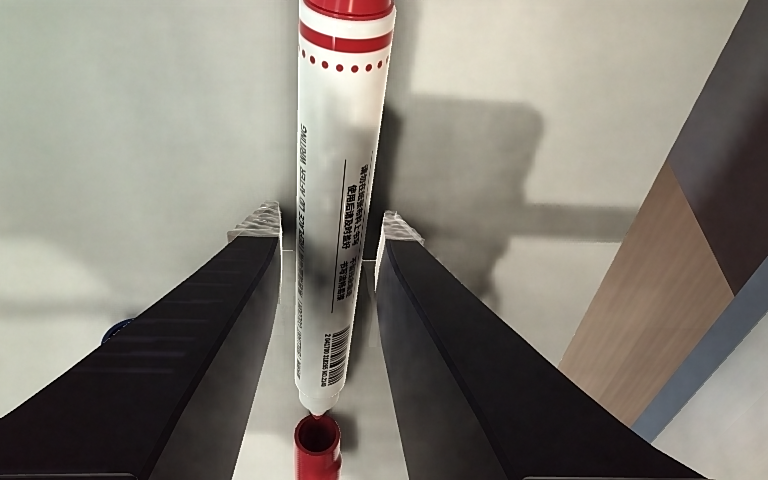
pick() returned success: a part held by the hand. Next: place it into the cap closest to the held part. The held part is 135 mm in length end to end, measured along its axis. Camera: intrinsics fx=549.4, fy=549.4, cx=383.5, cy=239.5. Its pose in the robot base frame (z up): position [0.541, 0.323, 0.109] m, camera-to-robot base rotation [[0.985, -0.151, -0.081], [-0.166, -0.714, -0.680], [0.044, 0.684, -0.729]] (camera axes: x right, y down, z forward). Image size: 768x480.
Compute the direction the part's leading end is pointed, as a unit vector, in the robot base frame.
[-0.28, -0.96, -0.01]
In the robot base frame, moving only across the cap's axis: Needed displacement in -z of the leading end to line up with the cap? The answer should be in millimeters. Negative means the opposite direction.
-2.2
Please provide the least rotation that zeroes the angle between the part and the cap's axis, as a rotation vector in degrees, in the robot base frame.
[-1, 0, 1]
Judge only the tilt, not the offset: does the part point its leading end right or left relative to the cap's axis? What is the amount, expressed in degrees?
Left, 1°
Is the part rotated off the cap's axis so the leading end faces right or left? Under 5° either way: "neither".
neither
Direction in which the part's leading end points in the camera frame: [-0.12, 0.72, 0.68]
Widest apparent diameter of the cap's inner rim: 38 px
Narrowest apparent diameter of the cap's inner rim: 35 px
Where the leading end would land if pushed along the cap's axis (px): (316, 427)
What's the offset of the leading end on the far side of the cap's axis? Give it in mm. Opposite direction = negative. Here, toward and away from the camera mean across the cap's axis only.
2.2
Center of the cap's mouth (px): (317, 434)
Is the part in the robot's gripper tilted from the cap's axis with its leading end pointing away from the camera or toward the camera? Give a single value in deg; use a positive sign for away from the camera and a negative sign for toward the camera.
1
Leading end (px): (317, 417)
